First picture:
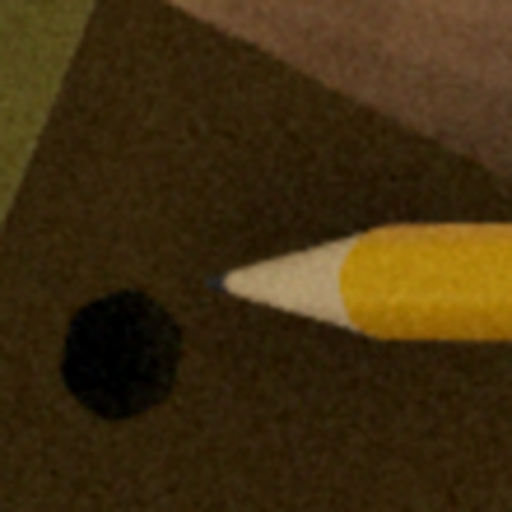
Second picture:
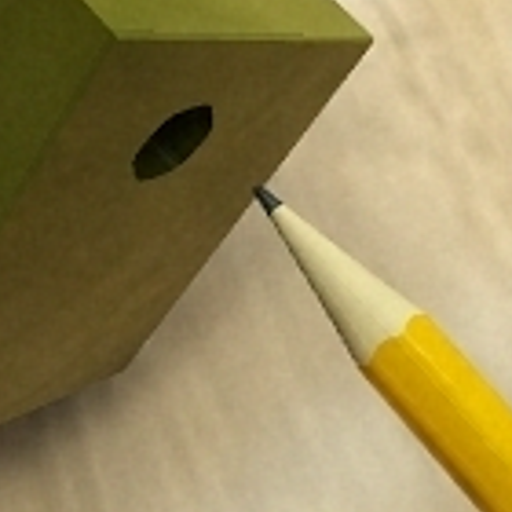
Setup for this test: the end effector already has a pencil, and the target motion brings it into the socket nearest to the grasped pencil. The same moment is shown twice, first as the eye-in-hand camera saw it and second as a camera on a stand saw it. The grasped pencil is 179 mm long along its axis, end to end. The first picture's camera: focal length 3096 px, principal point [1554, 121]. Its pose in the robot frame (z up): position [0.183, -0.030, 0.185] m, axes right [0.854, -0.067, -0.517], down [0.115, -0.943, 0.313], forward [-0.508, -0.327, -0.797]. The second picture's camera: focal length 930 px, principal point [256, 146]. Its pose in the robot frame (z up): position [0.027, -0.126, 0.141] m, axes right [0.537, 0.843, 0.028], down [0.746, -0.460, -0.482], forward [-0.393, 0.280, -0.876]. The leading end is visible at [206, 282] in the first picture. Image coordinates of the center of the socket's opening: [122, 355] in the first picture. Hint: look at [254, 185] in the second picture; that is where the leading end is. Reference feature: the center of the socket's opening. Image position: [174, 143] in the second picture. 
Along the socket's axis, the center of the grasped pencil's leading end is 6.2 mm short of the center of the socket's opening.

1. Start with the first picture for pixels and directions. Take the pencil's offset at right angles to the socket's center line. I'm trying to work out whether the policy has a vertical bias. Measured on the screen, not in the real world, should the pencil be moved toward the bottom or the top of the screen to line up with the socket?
Bottom
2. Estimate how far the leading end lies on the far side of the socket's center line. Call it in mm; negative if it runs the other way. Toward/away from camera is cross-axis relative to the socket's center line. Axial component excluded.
2
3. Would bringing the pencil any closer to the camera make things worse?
No
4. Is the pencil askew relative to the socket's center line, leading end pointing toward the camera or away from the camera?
toward
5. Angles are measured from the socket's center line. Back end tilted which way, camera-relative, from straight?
Away from the camera.
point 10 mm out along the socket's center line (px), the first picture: [209, 360]
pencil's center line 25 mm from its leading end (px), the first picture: [457, 282]
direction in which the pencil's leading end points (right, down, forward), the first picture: [-0.87, 0.03, 0.49]
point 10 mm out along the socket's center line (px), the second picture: [246, 224]
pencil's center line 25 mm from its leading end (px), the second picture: [447, 405]
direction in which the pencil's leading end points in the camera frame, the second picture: [-0.64, -0.71, 0.30]
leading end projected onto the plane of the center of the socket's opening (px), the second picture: [211, 138]
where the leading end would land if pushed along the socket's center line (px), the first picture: [153, 280]
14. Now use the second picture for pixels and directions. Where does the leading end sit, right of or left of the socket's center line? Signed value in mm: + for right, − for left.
3
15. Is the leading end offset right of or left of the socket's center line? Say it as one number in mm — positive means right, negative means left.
3
